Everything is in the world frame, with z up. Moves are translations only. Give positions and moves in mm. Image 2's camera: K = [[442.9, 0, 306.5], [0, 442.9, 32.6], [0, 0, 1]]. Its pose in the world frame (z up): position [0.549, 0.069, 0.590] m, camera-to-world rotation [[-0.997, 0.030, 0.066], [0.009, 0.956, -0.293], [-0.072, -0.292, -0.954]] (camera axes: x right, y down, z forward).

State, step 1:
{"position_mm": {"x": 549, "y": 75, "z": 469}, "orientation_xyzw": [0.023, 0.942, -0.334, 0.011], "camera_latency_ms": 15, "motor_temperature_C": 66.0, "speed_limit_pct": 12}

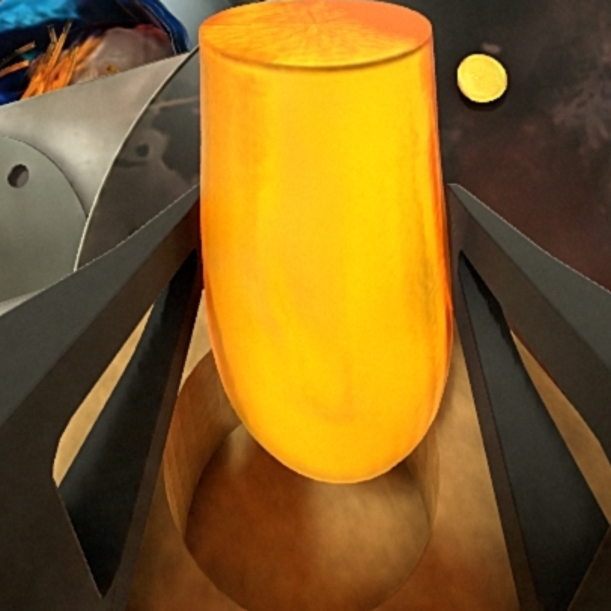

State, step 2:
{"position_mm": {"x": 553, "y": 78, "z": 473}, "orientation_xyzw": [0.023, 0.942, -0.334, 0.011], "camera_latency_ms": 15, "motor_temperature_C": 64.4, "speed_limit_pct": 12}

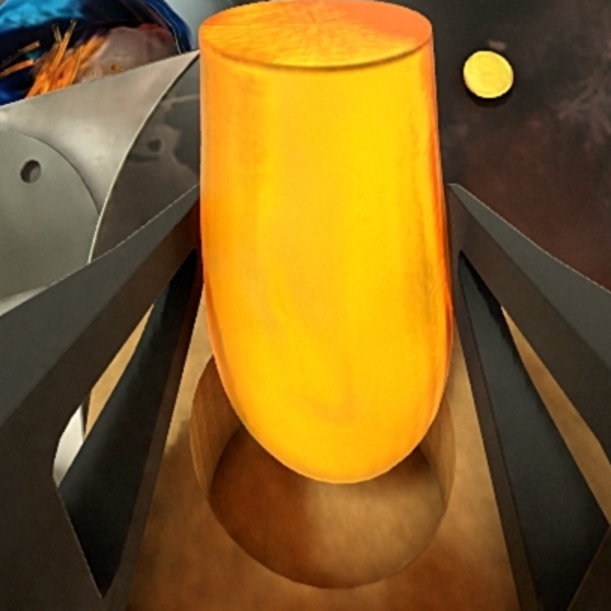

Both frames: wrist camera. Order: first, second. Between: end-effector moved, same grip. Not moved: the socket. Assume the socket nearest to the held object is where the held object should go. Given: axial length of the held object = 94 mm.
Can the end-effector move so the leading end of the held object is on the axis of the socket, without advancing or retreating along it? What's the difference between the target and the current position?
{"x": 3, "y": 4, "z": 7}
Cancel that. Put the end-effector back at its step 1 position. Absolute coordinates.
{"x": 549, "y": 75, "z": 469}
